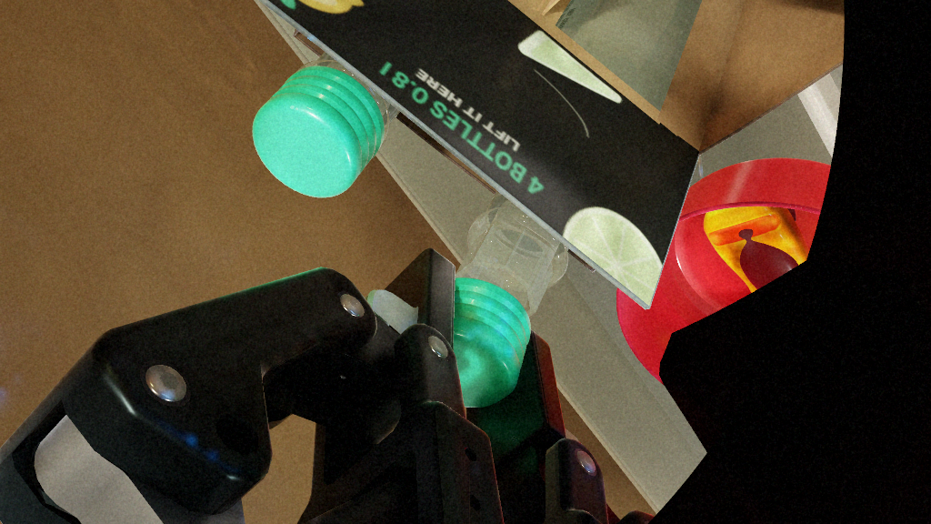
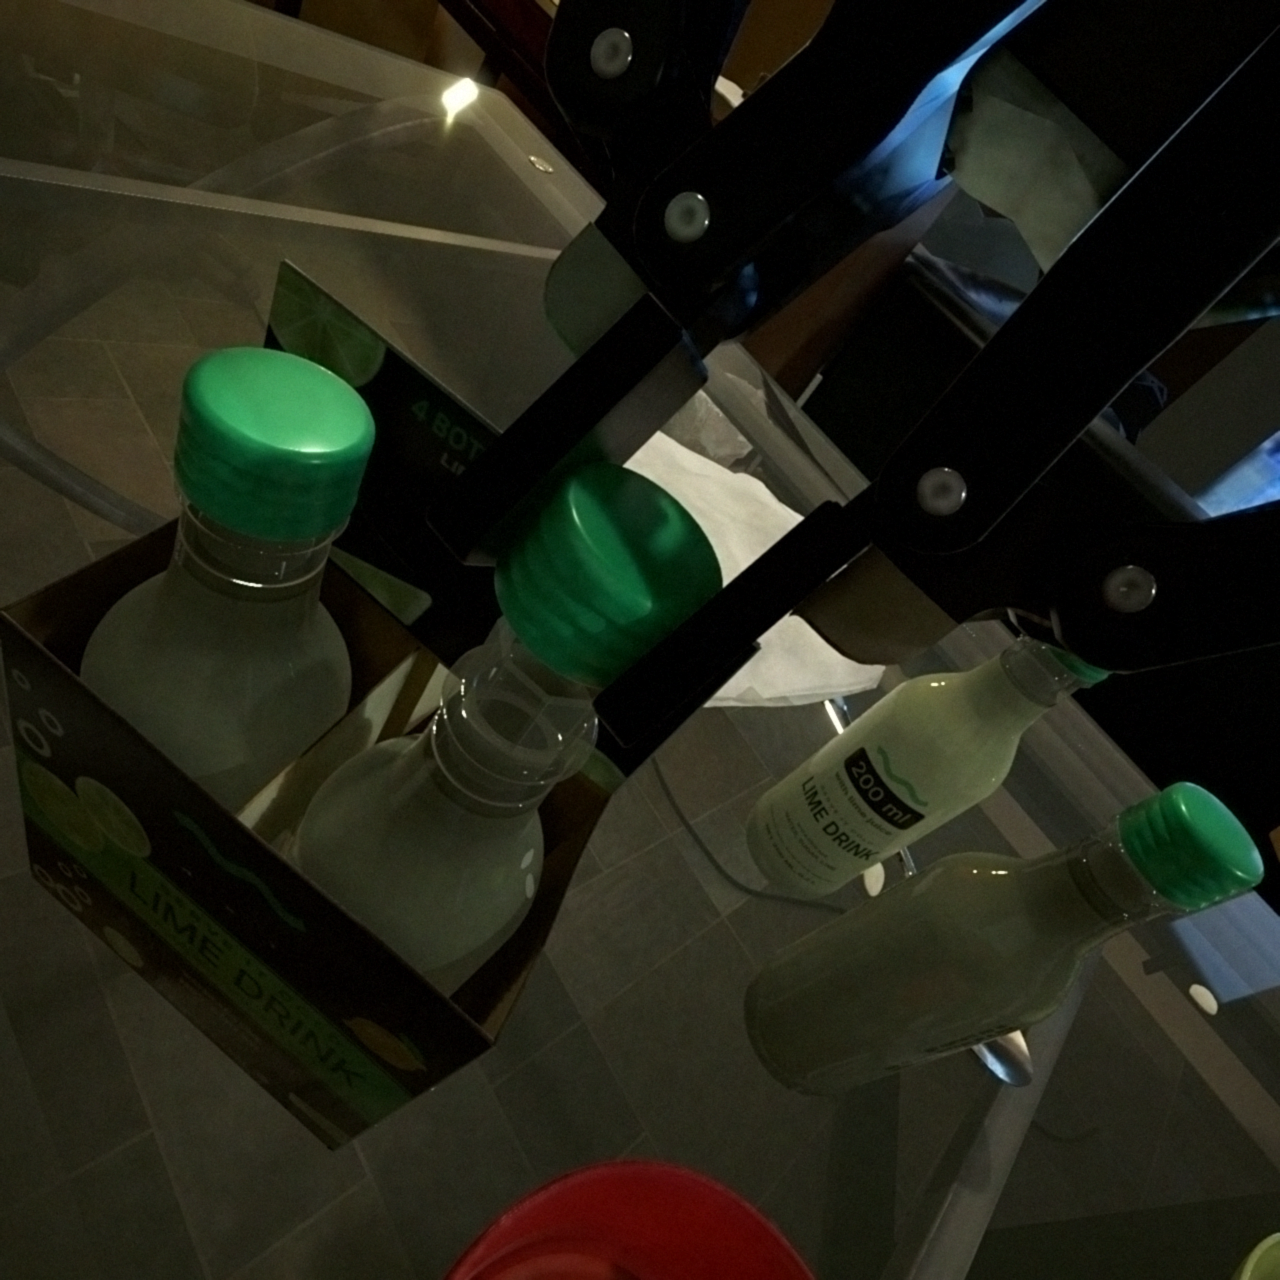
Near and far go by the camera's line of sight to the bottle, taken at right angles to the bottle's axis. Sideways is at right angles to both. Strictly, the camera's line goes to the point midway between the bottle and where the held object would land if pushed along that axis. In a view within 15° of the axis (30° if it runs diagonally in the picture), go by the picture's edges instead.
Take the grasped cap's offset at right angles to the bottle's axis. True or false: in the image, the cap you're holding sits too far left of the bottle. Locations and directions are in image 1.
True

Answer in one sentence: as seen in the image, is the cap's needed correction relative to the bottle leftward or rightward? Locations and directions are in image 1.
Its needed correction is rightward.

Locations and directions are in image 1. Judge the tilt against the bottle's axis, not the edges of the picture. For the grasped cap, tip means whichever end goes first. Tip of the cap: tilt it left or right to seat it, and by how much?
Right by 7°

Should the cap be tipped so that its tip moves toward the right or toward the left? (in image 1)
Its tip should move toward the right.

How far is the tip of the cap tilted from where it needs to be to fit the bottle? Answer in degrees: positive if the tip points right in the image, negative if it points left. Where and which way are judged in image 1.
-7°
